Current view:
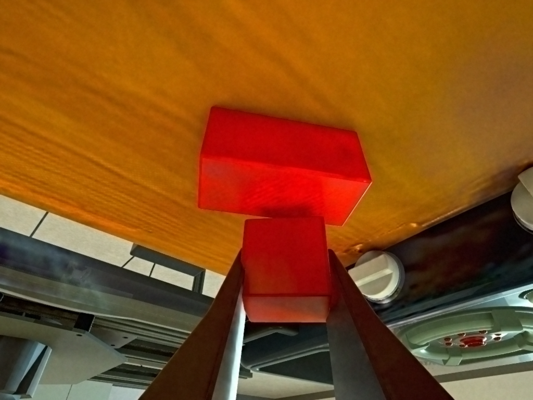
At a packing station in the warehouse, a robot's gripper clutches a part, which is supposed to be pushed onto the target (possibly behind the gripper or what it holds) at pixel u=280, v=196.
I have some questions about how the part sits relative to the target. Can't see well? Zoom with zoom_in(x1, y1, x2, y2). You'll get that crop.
zoom_in(150, 70, 480, 400)
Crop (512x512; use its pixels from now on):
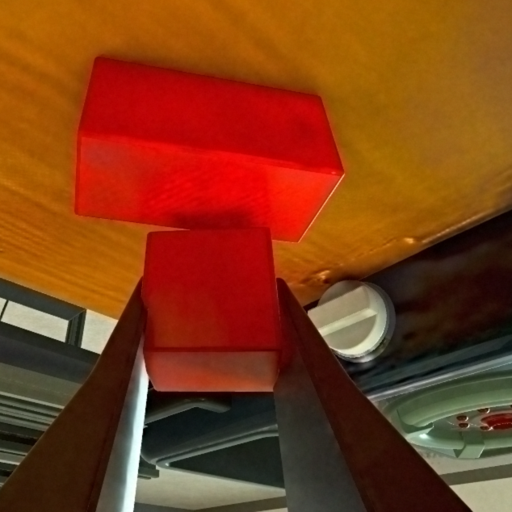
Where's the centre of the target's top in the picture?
[202, 196]
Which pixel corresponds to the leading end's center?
[211, 259]
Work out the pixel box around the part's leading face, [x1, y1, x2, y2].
[146, 225, 272, 286]
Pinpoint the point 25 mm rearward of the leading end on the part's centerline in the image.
[212, 353]
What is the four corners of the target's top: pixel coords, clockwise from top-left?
[75, 131], [348, 173], [299, 245], [72, 217]
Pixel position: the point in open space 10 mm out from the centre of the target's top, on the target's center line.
[203, 229]
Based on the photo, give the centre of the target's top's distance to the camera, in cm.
11.1 cm
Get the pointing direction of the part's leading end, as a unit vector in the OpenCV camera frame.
[0.03, -0.79, 0.61]
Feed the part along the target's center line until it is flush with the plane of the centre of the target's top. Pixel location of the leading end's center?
[210, 240]
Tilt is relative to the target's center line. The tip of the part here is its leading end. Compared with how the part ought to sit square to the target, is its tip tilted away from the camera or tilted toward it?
Toward it
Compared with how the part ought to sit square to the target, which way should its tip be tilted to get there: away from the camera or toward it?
Away from the camera
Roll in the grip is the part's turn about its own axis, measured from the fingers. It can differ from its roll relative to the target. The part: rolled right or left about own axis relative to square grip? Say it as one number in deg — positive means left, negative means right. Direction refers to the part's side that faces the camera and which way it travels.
+6
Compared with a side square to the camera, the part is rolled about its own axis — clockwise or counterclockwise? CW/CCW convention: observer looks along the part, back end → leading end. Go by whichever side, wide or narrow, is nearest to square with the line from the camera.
Counterclockwise
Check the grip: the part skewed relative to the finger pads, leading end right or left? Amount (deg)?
0°
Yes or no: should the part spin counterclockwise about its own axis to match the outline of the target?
No
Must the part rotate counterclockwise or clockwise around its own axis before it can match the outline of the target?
Clockwise
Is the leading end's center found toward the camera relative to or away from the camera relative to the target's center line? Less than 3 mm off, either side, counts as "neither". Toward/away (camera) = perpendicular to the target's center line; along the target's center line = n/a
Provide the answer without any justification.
Away
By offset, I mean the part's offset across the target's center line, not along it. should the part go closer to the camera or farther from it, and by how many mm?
closer to the camera, 18 mm
